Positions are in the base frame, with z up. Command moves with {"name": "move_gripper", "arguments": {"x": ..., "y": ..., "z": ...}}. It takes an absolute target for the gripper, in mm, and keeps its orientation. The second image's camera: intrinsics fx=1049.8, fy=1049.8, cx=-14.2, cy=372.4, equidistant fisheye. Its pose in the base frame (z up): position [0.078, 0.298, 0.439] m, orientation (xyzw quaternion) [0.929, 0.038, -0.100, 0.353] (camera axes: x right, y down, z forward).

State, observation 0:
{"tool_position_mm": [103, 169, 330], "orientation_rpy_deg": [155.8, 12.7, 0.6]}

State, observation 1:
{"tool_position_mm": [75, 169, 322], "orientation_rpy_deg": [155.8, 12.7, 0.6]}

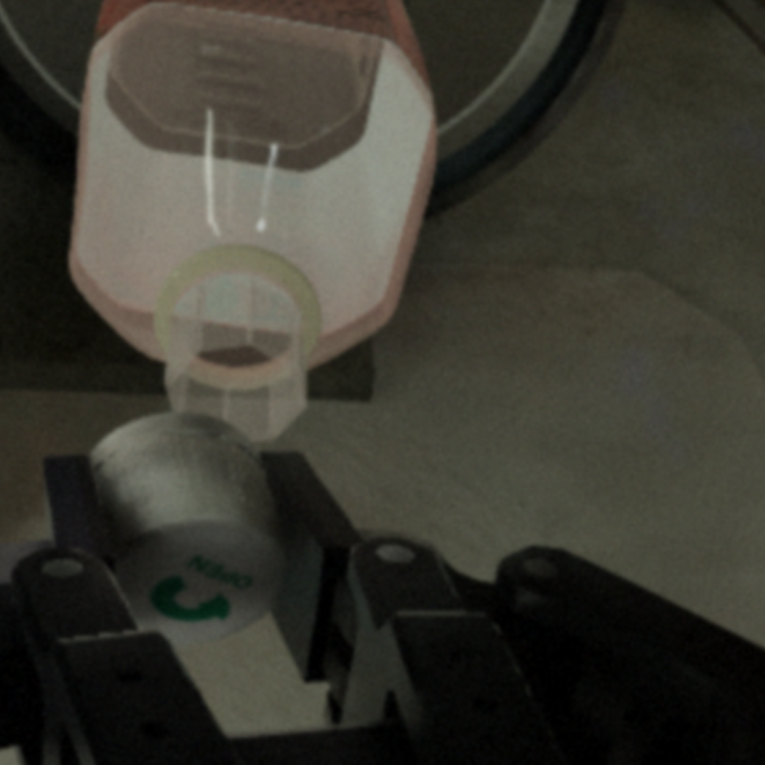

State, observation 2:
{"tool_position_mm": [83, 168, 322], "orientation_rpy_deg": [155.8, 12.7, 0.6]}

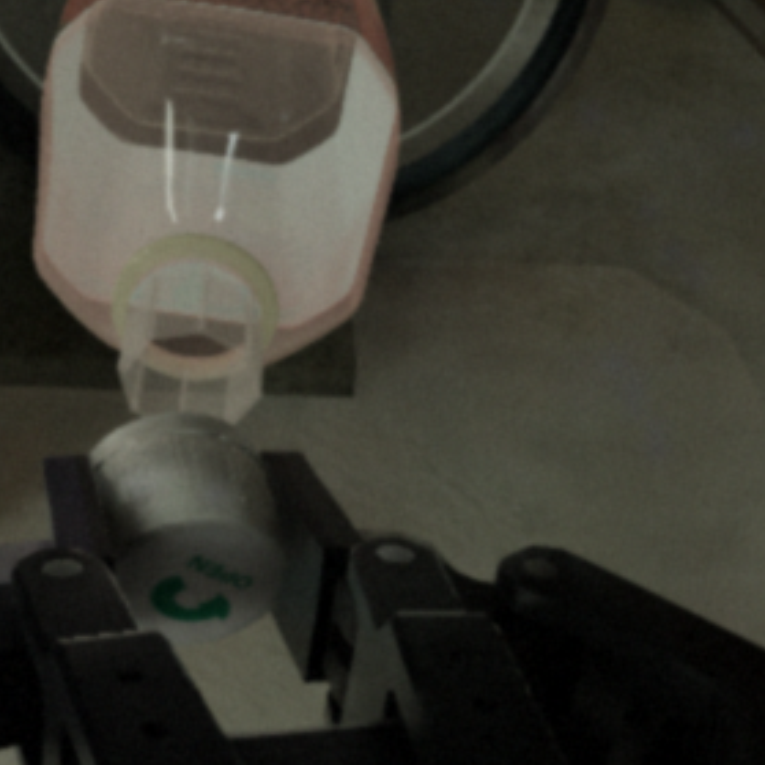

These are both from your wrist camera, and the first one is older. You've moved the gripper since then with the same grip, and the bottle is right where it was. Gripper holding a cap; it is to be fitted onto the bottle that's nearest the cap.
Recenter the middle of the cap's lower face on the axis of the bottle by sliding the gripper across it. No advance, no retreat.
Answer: {"name": "move_gripper", "arguments": {"x": 84, "y": 174, "z": 322}}

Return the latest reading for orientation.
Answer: [155.8, 12.7, 0.6]

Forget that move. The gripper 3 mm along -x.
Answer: {"name": "move_gripper", "arguments": {"x": 80, "y": 168, "z": 322}}

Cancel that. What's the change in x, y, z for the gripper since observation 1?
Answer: [8, -1, 0]

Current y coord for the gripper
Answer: 168
